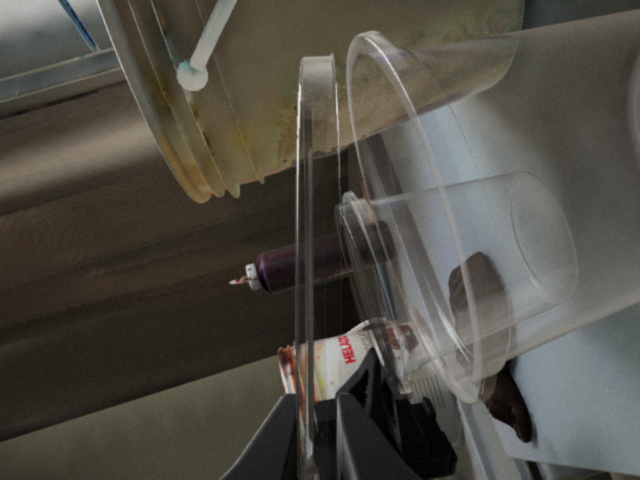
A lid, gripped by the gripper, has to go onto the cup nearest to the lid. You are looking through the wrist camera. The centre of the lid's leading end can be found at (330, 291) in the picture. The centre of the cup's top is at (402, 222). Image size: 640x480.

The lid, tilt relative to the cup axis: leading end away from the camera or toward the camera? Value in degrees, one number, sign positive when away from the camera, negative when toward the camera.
-1
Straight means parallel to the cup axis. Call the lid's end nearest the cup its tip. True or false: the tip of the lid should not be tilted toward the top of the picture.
False
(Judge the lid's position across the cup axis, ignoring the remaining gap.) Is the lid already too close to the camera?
Yes
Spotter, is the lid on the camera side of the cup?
Yes
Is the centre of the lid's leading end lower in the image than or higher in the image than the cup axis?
Lower
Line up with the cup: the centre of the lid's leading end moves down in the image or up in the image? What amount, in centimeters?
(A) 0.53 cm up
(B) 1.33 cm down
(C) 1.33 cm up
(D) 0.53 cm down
C
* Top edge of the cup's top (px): (347, 50)
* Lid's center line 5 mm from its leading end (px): (312, 291)
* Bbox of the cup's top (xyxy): [346, 34, 482, 403]
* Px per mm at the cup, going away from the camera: 0.6
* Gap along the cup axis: 2.96 cm
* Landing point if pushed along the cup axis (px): (431, 259)
